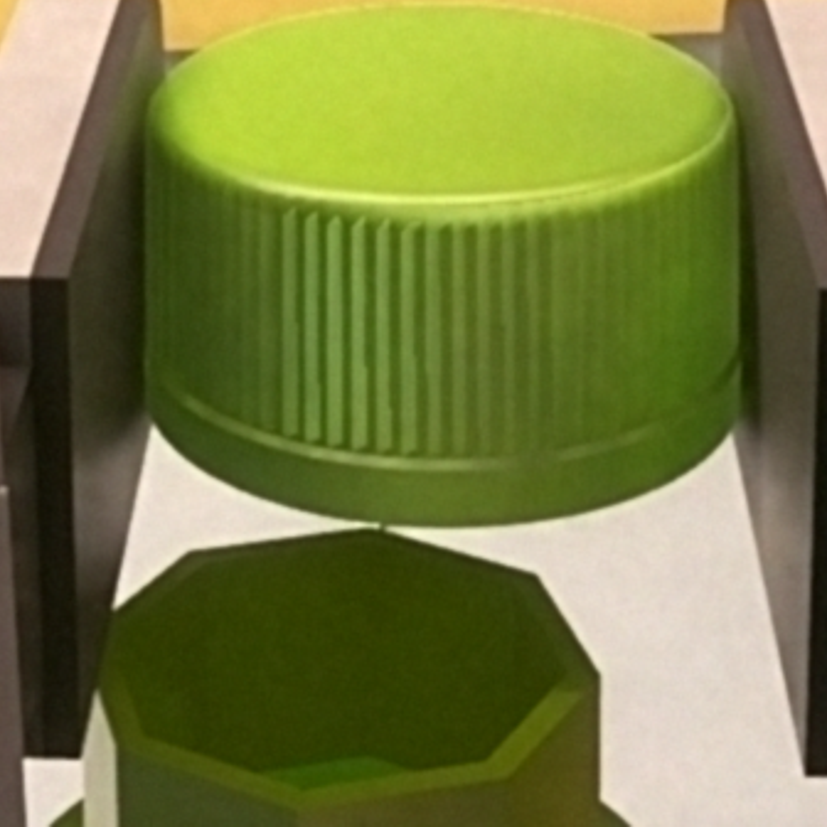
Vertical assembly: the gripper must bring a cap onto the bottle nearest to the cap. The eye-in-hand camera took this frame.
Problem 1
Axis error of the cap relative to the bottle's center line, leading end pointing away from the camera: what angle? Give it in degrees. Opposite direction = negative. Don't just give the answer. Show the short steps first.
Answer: If it were straight, the cap would be seen about 64° from end-on
It's seen about 65° from end-on
Its rear end leans 65 - 64 = 1° farther from the camera, so its leading end points closer to the camera
So: -1
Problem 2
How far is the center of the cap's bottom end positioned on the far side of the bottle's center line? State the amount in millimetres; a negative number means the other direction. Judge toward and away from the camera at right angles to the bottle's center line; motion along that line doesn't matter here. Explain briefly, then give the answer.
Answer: Leading end at [441, 385], bottle at [337, 655]
Gap along the axis ≈ 7.9 mm
Pushed straight on, it lands at [441, 528]
Its miss has a component of 127.2 px farther from the camera
Scale that way ≈ 10.47 px/mm
Offset = 127.2 / 10.47 = 12.1 mm
So: +12.1
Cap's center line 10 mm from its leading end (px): [440, 199]
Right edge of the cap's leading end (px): [739, 385]
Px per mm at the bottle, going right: 21.1
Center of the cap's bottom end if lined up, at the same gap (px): [336, 502]
